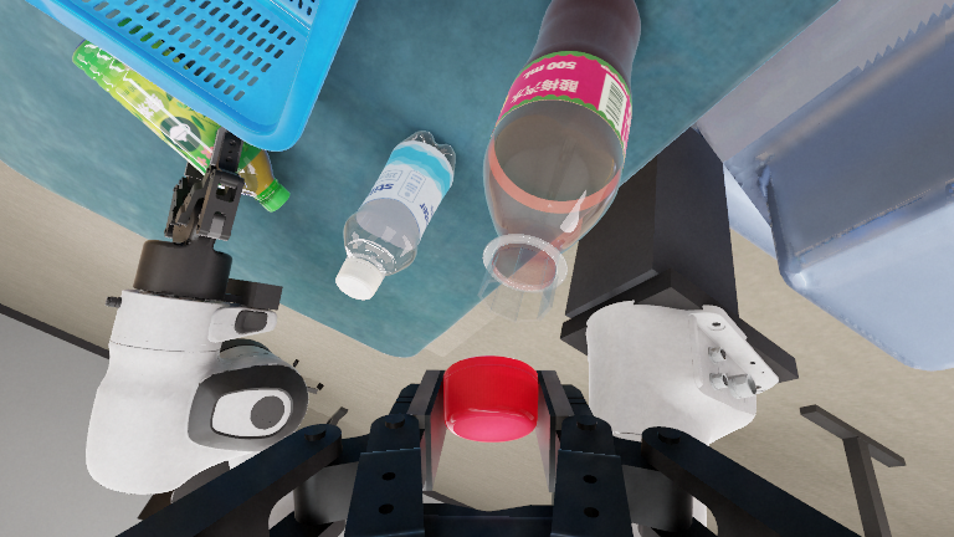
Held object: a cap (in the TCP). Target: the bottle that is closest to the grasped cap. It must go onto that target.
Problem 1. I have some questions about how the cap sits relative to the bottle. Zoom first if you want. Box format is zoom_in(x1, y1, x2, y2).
zoom_in(390, 220, 610, 440)
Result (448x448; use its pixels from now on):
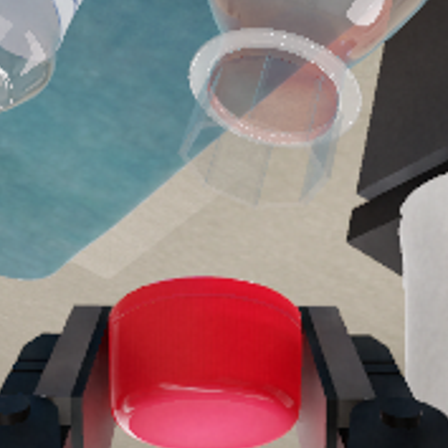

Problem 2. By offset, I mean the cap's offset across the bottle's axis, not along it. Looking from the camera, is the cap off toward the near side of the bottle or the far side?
Far side

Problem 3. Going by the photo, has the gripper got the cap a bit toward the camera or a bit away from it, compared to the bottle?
A bit away from the camera, 13.1 mm.

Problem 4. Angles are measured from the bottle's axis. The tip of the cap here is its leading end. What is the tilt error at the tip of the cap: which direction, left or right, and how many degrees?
Left, 14.7°
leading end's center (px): (205,319)
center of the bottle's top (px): (252,166)
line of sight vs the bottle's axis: 55.4°
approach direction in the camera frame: [0.27, -0.75, 0.61]
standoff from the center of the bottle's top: 23.5 mm
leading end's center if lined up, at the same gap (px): (219,286)
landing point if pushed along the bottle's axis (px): (237,204)
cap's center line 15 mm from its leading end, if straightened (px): (180,405)
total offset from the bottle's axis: 13.2 mm
